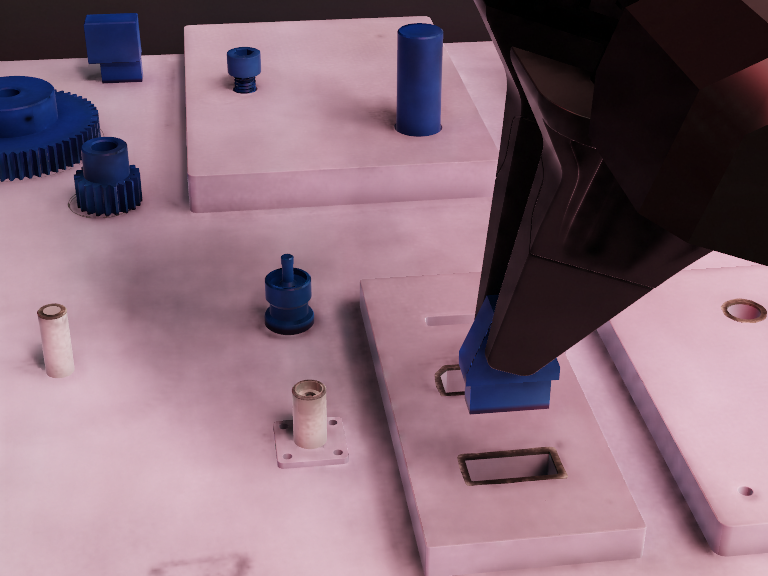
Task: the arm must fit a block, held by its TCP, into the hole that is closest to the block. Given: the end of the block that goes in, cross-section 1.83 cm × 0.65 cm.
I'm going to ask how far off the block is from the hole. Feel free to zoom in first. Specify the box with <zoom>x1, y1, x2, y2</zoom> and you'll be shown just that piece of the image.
<zoom>430, 350, 600, 520</zoom>
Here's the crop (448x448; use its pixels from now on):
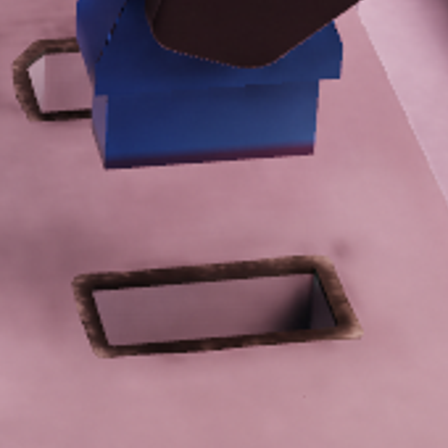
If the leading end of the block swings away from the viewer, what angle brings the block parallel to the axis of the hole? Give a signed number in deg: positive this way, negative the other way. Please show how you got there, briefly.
Leading end at (201, 140)
10 mm back along its center line: (207, 43)
If it were straight, that would be at (207, 44)
The difference has a component of 0.3 px away from the viewer
At about 6.57 px/mm, that's 0.3 / 6.57 = 0.0 mm
Its rear end leans asin(0.0 / 10) = 0° that way
Answer: 0
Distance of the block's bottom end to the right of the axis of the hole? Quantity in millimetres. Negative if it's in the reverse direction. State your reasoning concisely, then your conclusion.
Leading end at (201, 140), hole at (213, 306)
Gap along the axis ≈ 17.4 mm
Pushed straight in, it lands at (191, 300)
Its miss has a component of 22.5 px to the left
Scale that way ≈ 11.33 px/mm
Offset = 22.5 / 11.33 = 2.0 mm
Answer: -2.0
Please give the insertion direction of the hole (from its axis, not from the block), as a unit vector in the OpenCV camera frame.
[0.00, 0.86, 0.51]
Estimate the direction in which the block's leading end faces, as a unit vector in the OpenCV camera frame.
[0.00, 0.86, 0.50]
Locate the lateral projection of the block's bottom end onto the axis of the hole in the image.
(224, 146)
